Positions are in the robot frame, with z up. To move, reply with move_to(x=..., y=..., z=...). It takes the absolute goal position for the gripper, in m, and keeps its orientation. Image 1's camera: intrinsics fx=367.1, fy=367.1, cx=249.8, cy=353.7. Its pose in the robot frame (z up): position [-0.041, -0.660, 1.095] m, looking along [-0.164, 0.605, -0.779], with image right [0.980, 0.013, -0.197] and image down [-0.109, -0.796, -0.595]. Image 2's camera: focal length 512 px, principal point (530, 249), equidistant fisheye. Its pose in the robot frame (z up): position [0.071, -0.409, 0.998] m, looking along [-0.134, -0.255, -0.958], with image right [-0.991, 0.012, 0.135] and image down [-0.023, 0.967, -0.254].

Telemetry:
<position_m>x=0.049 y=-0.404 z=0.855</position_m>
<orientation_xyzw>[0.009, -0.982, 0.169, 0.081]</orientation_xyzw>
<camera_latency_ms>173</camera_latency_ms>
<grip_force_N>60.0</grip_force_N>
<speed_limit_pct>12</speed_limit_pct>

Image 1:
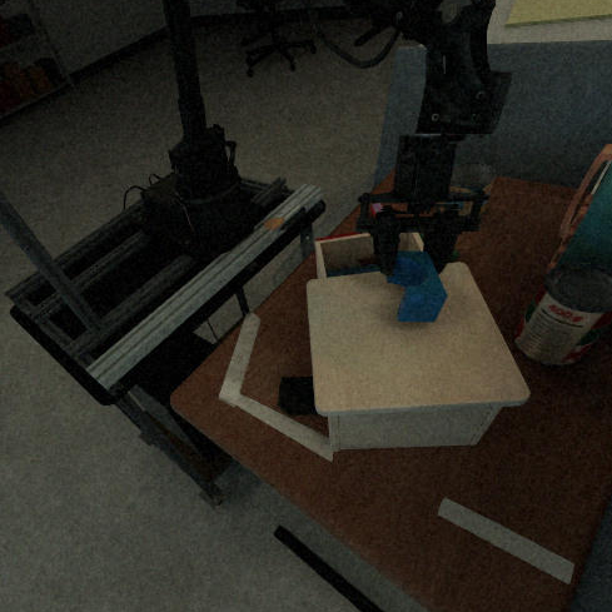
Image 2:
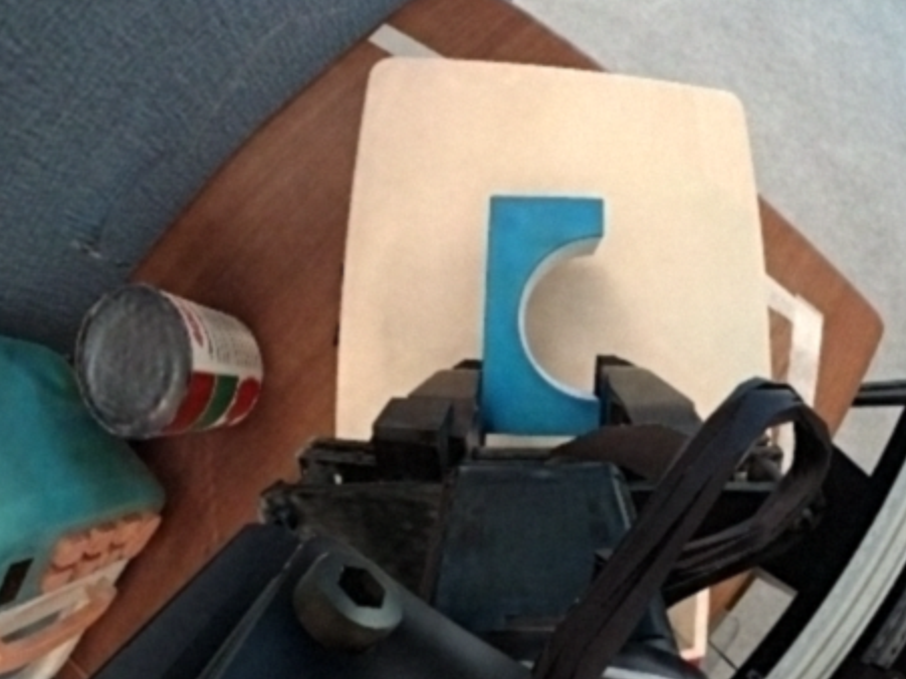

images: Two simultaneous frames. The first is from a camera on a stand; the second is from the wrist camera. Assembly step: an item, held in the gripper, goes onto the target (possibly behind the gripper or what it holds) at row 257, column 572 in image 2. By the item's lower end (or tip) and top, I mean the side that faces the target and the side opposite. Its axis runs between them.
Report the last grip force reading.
60.0 N

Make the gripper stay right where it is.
move_to(x=0.049, y=-0.404, z=0.855)

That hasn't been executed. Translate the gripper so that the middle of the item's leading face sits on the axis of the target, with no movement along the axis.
move_to(x=0.037, y=-0.426, z=0.855)
